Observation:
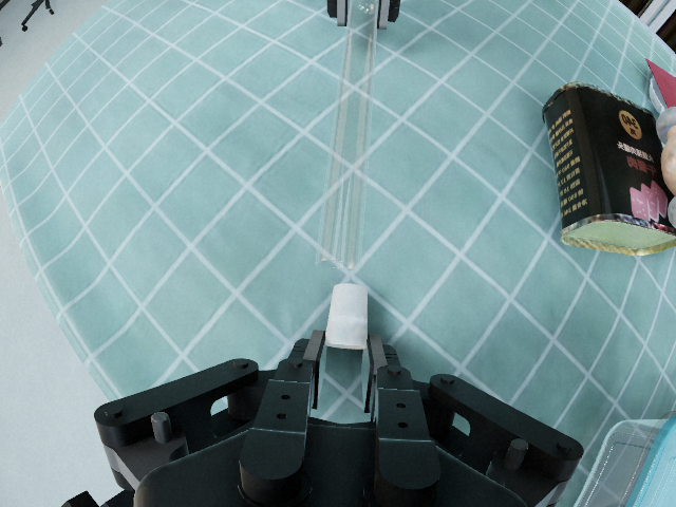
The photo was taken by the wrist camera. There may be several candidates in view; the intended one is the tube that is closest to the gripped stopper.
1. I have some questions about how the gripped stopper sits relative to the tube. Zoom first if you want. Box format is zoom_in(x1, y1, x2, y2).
zoom_in(290, 250, 440, 400)
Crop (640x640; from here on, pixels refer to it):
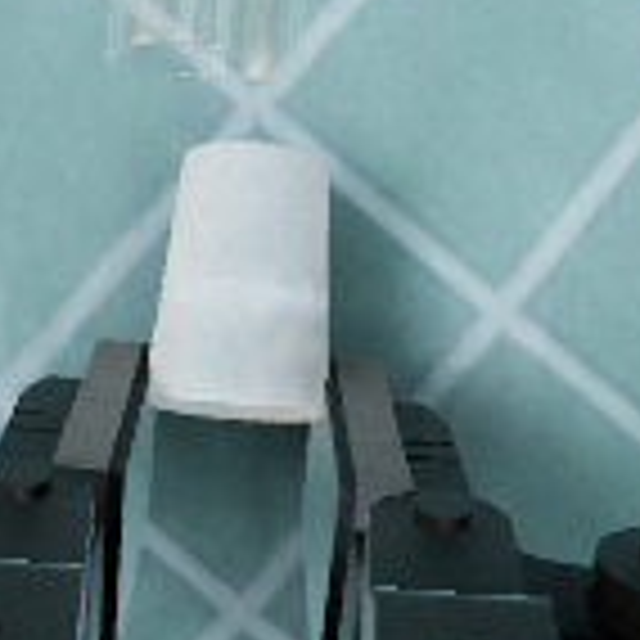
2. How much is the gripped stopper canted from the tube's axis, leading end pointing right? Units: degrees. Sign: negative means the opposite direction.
0
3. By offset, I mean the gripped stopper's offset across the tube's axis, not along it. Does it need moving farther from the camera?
No.
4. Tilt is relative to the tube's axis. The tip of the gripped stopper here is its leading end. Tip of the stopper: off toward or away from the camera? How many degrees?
Away, 9°
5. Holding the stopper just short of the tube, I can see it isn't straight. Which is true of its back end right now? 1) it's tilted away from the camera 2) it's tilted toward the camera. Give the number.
2
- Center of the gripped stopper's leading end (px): (256, 159)
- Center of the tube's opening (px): (201, 66)
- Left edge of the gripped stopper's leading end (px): (184, 152)
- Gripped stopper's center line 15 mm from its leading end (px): (245, 292)
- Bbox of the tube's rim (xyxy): [114, 47, 288, 83]
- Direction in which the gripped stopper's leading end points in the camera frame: [0.09, -0.93, 0.36]
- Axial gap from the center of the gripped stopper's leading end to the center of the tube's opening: 8 mm
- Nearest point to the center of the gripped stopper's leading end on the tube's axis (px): (193, 139)
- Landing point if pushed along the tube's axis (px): (262, 91)
